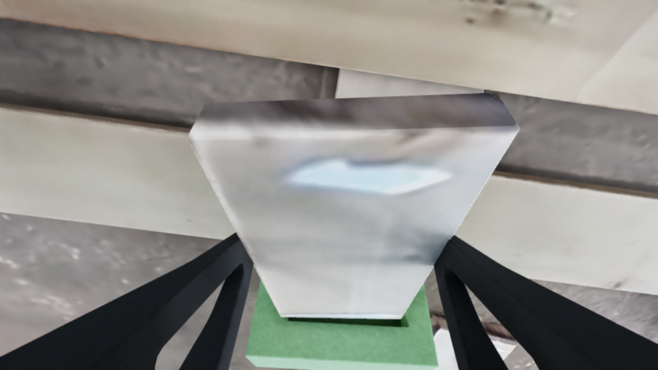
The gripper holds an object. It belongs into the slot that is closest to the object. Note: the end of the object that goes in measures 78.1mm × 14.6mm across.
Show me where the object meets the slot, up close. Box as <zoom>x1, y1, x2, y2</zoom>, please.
<zoom>220, 20, 530, 330</zoom>
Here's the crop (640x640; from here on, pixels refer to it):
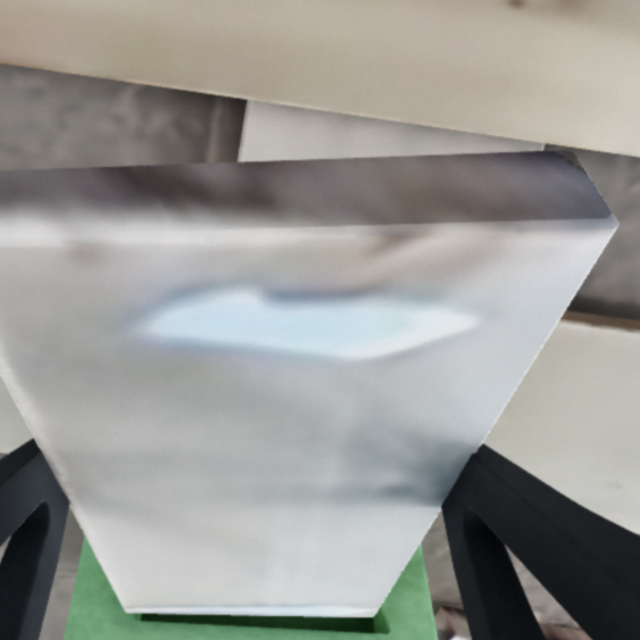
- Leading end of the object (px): [247, 592]
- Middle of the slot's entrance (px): [262, 597]
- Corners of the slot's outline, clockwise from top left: [141, 562], [383, 575], [391, 634], [133, 620]
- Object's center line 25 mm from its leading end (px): [247, 565]
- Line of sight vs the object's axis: 16°
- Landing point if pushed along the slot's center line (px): [246, 597]
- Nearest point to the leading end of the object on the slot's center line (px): [263, 592]
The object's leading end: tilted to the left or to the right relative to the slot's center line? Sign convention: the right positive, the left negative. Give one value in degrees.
3
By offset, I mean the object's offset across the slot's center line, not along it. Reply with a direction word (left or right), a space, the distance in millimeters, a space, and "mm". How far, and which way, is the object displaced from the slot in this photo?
left 4.9 mm
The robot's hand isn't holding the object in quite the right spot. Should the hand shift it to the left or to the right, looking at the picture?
It should shift it to the right.
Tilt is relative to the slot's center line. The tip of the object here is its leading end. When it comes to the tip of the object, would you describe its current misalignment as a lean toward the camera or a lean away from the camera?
Away
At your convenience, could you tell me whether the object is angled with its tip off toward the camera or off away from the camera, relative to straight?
Away
